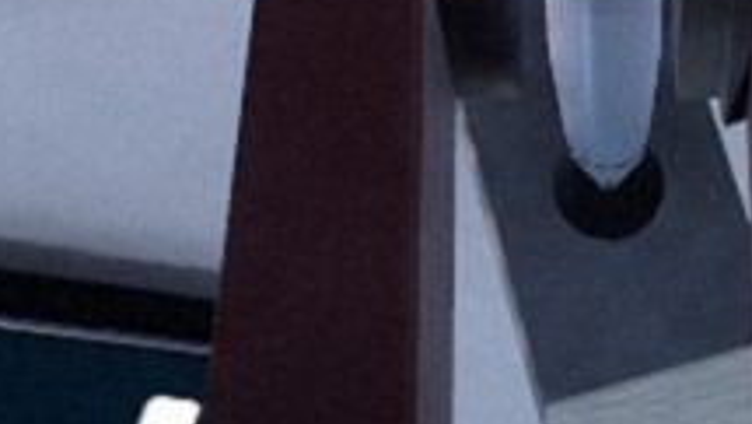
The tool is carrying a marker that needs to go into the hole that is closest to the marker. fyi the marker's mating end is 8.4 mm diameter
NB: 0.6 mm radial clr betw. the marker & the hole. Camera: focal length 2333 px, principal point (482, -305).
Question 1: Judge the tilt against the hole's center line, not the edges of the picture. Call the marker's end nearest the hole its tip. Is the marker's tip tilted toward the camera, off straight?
Yes.

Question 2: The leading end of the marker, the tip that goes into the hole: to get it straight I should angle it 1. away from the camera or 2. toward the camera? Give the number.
1
